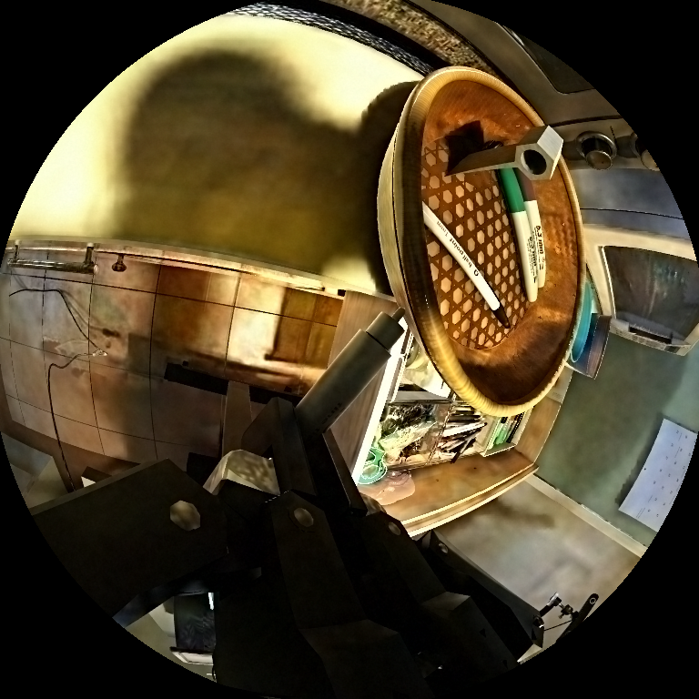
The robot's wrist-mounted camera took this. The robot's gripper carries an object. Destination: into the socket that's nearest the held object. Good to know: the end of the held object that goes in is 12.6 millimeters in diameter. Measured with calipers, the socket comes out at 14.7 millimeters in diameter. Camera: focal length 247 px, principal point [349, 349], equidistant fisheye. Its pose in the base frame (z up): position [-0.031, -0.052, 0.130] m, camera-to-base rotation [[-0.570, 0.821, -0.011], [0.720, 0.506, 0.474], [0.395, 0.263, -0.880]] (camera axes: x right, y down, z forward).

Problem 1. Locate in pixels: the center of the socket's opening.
[533, 162]

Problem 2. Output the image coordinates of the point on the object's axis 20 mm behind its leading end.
[360, 359]

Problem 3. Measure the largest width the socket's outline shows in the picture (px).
29

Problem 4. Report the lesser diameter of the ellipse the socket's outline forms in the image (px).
21

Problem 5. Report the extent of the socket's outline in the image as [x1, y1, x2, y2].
[520, 149, 546, 174]

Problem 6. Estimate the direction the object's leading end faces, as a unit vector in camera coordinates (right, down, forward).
[0.65, -0.76, -0.03]

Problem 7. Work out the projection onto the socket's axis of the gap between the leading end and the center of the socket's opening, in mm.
112.1

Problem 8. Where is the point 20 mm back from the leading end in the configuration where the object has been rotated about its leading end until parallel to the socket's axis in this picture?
[361, 360]

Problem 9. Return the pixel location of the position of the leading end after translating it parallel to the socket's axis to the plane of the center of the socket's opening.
[520, 158]

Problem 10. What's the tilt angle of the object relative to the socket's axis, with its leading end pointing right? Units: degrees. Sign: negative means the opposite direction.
+1.0

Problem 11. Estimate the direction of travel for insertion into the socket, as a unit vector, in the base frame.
[-1.00, 0.10, 0.00]

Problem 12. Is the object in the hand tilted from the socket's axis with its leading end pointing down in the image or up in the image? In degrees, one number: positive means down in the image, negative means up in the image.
-4.7

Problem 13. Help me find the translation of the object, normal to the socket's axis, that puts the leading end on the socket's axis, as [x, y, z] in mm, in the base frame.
[0.4, 3.6, 6.7]

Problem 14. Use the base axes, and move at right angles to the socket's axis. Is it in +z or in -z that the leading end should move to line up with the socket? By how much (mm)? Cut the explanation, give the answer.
6.7 mm +z

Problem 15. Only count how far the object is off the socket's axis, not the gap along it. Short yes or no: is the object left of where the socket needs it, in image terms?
Yes

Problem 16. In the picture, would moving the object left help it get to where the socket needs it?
No

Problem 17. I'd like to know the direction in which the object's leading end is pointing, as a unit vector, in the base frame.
[-0.99, 0.07, 0.08]
